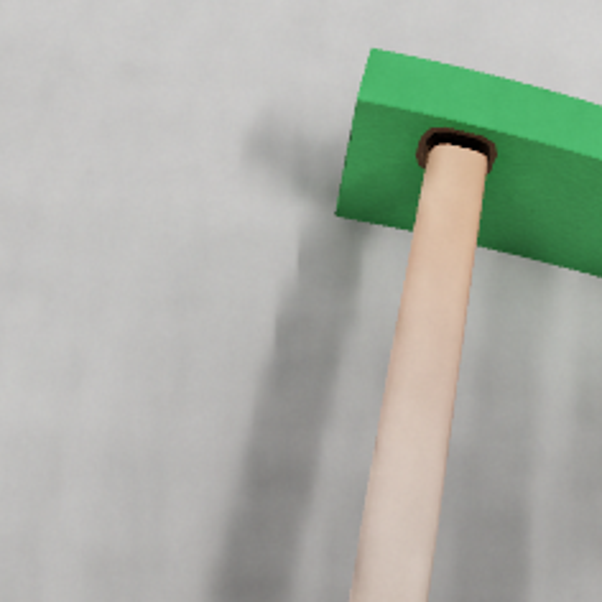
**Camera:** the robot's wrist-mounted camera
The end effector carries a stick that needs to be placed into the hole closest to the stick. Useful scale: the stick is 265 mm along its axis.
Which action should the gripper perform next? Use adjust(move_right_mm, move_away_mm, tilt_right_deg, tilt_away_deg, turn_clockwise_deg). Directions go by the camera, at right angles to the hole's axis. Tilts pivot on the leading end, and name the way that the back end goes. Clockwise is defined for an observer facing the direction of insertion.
adjust(-0.5, 2.8, 1, 1, 0)

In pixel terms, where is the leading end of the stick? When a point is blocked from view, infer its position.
(456, 164)

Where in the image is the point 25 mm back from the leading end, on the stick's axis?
(443, 245)

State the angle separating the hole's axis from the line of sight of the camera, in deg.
45.6

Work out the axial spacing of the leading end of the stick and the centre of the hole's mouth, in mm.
6.0

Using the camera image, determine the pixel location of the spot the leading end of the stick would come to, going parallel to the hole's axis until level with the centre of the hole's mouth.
(459, 146)

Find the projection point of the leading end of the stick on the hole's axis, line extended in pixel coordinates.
(453, 172)
